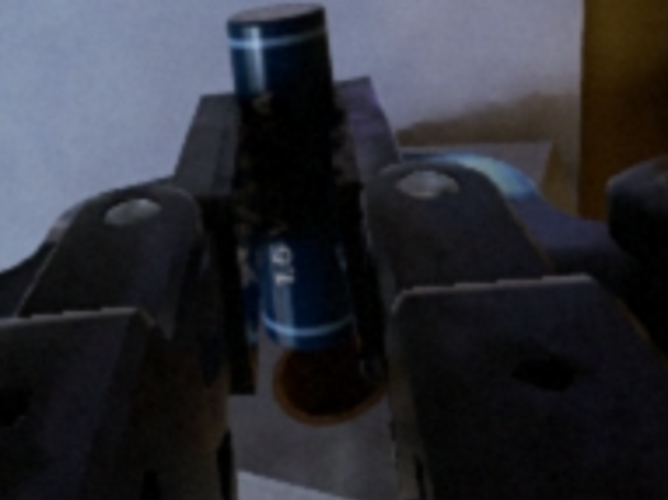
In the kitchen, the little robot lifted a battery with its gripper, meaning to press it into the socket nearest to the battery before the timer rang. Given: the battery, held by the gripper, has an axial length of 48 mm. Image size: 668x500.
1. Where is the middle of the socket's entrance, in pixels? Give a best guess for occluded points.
[333, 367]
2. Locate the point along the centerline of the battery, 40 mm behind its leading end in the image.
[278, 65]
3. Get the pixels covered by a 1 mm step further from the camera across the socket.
4.8
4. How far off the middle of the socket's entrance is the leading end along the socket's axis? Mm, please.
9.2 mm
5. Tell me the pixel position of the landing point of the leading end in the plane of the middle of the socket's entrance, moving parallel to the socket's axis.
[332, 379]
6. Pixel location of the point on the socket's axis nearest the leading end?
[313, 317]
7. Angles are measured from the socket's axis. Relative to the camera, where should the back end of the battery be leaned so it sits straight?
Toward the camera
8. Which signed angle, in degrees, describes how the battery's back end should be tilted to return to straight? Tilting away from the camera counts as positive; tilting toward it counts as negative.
-5°
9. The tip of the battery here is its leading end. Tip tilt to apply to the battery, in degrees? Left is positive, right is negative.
-14°
